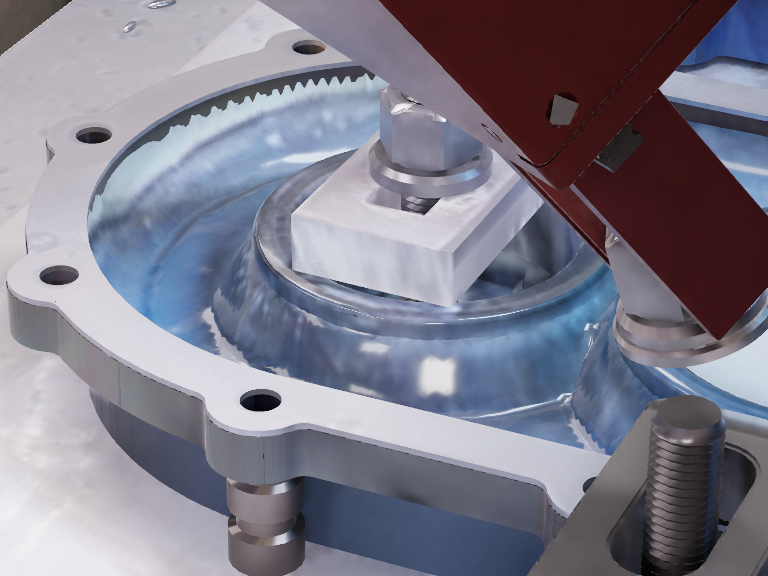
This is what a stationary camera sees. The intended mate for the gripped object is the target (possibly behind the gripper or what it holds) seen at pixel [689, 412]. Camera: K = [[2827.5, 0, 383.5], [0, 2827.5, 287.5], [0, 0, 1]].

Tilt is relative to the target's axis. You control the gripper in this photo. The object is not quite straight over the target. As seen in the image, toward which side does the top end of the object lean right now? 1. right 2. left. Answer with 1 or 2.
2

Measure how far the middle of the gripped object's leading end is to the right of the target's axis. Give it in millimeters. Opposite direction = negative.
+0.2
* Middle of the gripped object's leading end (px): [696, 319]
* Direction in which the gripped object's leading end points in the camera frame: [0.29, 0.83, 0.48]

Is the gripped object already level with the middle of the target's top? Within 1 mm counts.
No
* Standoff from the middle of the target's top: 21.2 mm
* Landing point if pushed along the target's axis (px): [689, 412]
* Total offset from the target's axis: 0.2 mm
